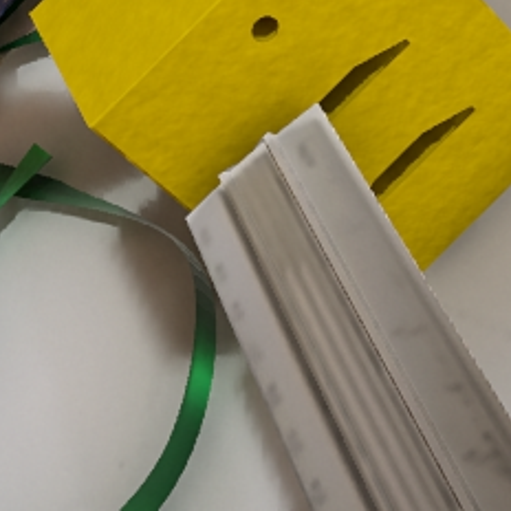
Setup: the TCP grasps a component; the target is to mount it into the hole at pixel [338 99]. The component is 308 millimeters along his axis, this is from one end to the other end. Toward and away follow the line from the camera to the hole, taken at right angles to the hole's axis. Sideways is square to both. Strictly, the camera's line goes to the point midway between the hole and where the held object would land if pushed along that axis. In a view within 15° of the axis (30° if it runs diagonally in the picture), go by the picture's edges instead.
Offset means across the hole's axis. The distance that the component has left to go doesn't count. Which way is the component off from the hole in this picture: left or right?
left
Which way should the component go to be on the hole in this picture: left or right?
right
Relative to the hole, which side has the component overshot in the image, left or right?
Left
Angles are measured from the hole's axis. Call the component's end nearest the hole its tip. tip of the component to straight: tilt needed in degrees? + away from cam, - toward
+2°
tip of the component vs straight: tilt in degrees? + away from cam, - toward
-2°
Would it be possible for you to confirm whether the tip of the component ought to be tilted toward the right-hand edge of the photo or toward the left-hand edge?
It ought to be tilted toward the left-hand edge.
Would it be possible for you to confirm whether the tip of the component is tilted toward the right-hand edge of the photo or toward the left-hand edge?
It is tilted toward the right-hand edge.
